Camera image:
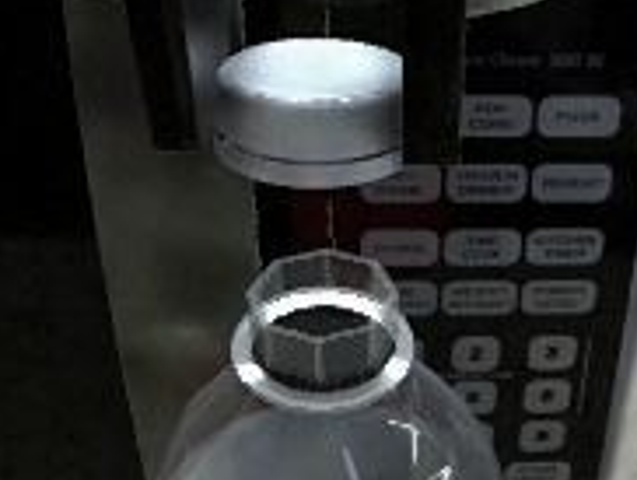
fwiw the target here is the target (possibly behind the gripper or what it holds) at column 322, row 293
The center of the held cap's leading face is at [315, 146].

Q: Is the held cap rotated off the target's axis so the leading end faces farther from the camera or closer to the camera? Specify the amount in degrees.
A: Closer, 8°

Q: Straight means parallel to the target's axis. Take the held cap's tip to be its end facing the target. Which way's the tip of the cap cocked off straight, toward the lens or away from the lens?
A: Toward

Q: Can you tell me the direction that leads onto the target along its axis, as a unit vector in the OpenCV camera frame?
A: [-0.06, 0.85, 0.52]

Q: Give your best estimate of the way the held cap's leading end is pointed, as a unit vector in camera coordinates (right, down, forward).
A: [-0.05, 0.92, 0.40]

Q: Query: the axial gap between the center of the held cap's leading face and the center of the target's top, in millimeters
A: 25.7 mm

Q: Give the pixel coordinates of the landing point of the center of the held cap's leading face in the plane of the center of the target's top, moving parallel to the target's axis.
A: [321, 293]

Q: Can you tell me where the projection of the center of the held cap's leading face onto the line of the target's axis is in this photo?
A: [317, 146]

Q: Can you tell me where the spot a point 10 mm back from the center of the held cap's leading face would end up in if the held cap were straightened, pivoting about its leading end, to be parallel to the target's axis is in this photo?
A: [314, 82]

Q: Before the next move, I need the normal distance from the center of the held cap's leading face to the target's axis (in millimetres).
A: 0.3 mm
